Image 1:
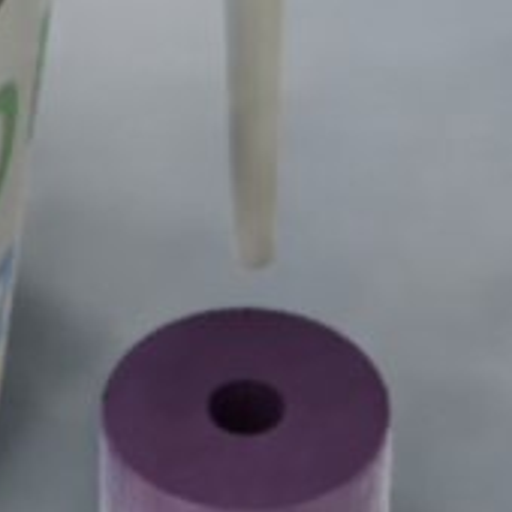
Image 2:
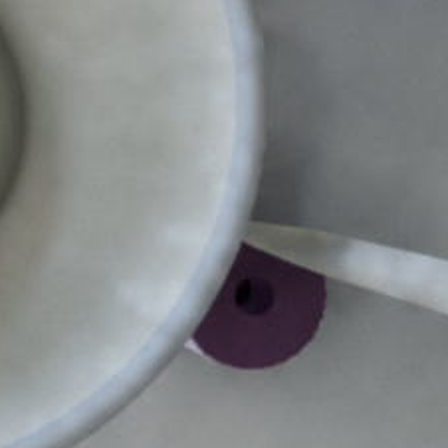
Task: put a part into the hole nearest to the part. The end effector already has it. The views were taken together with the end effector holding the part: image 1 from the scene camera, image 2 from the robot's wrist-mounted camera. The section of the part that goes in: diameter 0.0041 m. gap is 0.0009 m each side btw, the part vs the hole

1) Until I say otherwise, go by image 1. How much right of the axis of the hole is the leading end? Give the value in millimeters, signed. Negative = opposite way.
0.4
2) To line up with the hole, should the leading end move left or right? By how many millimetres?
Left, 0.4 mm
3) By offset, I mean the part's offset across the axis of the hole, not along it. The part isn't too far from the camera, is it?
Yes, it is.
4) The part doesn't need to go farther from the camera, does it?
No, it doesn't.
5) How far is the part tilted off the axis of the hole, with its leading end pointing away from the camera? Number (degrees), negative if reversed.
1
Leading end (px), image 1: (253, 258)
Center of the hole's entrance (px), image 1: (246, 407)
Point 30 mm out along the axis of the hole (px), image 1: (251, 119)
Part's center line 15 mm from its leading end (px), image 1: (253, 117)
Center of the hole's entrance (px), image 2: (254, 296)
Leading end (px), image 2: (249, 232)
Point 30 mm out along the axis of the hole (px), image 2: (299, 309)
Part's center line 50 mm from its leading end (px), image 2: (328, 254)
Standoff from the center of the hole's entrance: 6.3 mm
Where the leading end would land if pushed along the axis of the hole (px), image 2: (241, 231)
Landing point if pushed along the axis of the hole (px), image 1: (252, 316)
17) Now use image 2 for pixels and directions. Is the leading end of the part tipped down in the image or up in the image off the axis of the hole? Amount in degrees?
Up, 1 degree
